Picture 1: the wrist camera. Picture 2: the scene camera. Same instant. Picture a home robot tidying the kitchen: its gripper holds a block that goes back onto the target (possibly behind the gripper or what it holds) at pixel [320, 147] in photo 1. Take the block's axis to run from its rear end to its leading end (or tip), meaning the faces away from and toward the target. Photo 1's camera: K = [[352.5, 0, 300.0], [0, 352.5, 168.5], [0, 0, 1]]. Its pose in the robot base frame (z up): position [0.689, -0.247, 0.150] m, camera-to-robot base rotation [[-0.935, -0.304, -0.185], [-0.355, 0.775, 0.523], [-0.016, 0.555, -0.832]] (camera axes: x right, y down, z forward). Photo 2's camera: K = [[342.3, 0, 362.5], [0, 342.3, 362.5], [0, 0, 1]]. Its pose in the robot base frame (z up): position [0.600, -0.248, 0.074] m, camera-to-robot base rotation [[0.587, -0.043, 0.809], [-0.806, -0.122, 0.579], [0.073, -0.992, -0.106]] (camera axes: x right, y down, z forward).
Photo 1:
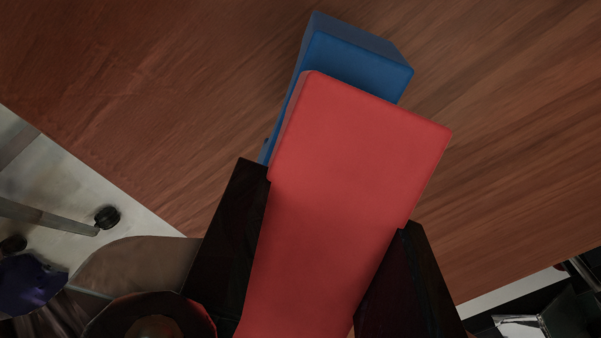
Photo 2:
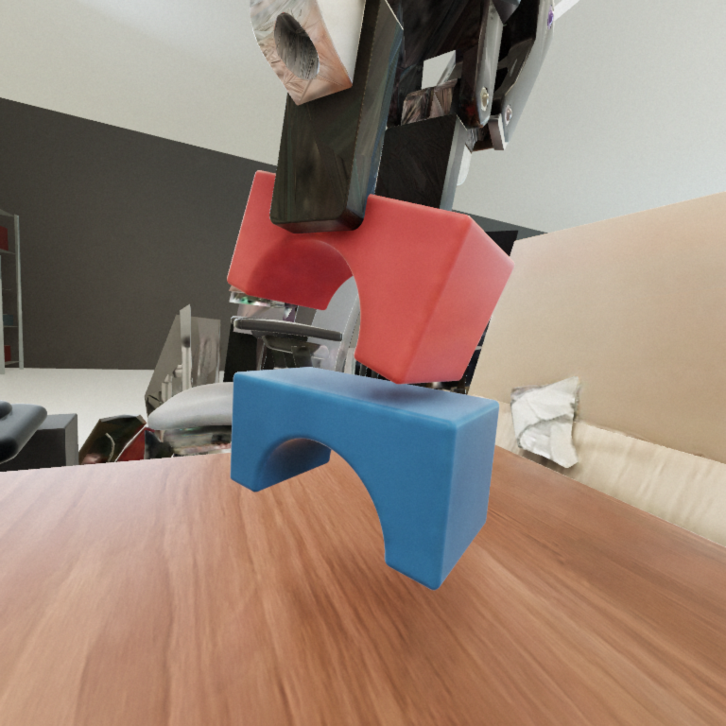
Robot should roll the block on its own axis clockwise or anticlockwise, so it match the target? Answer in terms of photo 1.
anticlockwise

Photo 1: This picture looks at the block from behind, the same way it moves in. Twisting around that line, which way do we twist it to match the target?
Counterclockwise.

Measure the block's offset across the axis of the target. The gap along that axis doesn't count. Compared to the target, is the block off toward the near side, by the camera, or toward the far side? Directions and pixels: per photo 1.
Toward the far side, 7.4 mm.

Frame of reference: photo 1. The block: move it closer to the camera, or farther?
Closer

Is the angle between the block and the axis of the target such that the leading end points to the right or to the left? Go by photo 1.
left

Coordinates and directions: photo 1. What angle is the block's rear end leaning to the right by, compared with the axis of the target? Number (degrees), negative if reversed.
5

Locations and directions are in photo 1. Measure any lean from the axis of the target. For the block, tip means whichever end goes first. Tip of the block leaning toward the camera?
No

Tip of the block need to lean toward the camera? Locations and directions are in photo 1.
Yes
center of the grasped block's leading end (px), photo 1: (309, 194)
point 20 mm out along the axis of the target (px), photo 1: (323, 187)
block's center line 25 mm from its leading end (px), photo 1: (318, 234)
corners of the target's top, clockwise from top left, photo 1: (313, 28), (417, 70), (326, 230), (245, 206)
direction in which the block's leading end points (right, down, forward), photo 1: [-0.05, -0.27, 0.96]
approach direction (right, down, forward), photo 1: [0.02, -0.55, 0.83]
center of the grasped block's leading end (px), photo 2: (335, 329)
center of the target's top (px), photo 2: (357, 384)
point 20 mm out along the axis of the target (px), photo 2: (363, 301)
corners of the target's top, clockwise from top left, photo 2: (230, 371), (310, 366), (502, 399), (454, 424)
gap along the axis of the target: 12.8 mm
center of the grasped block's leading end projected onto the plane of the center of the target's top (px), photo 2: (332, 379)
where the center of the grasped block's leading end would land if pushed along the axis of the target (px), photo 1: (308, 168)

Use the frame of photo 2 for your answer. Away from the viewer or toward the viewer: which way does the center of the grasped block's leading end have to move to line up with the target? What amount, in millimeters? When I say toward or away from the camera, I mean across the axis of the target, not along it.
toward, 5.6 mm
